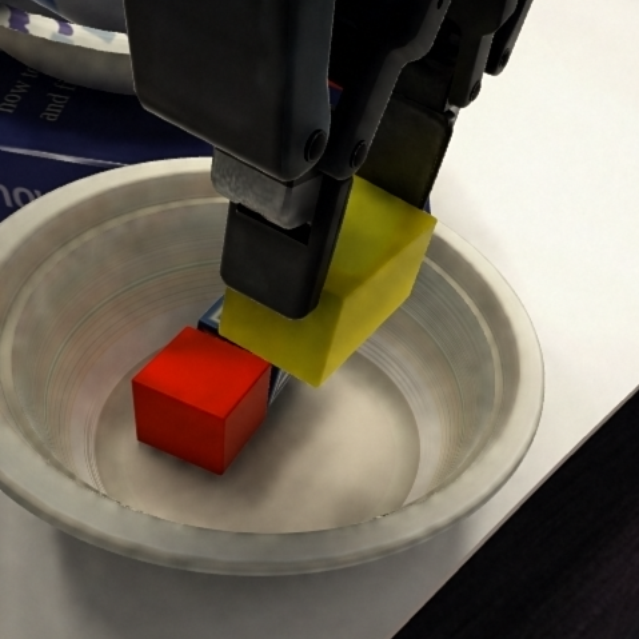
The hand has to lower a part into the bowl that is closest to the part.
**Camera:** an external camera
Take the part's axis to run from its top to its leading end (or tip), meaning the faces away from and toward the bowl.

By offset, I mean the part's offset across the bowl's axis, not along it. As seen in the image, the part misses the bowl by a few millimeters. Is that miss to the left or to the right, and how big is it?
To the right, 10.6 mm
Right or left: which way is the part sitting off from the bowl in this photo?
right
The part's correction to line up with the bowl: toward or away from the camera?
Away
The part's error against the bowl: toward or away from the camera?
Toward
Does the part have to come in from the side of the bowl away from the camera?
No
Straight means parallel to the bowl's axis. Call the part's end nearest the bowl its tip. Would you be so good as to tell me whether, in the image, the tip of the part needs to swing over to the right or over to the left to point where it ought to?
It needs to swing 5.1° over to the right.
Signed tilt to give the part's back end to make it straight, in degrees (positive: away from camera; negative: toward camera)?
-4.2°
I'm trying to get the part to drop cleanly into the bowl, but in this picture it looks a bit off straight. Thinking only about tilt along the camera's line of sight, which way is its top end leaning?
Away from the camera
